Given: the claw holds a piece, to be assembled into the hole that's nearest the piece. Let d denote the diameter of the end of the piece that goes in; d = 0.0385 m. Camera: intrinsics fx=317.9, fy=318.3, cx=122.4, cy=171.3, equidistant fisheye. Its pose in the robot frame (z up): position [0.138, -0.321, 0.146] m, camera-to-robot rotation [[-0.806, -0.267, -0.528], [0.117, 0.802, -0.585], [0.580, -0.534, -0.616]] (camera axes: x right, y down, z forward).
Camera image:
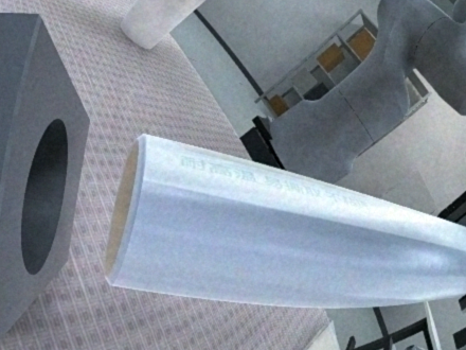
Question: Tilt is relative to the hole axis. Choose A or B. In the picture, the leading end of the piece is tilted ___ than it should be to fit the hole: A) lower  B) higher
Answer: B
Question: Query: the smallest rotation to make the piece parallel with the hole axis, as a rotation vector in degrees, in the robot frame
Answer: [1, 7, -2]
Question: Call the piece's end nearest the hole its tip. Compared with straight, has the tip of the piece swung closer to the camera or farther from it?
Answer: closer
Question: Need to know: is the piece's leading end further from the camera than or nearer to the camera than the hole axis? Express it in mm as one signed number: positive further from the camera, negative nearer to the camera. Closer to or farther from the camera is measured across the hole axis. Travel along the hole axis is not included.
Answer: 0
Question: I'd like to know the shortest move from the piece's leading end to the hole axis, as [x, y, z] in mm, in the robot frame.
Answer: [0.0, 0.2, -0.1]
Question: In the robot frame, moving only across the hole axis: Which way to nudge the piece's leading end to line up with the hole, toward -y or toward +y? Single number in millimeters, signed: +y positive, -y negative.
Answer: 0
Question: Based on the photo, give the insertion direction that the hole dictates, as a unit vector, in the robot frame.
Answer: [0.83, -0.25, -0.50]
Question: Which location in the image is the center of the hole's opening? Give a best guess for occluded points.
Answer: (48, 196)
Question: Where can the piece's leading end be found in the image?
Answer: (118, 207)
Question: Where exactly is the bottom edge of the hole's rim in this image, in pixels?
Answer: (37, 273)
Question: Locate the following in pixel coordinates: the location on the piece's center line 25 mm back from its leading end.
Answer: (211, 225)
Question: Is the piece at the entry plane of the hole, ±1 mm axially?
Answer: no
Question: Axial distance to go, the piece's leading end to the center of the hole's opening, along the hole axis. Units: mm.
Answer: 18 mm
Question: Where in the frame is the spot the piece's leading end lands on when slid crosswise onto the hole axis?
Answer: (118, 208)
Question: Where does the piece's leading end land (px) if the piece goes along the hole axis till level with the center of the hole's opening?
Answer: (48, 195)
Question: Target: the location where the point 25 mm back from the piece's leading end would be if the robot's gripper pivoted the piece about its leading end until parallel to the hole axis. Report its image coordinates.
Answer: (215, 222)
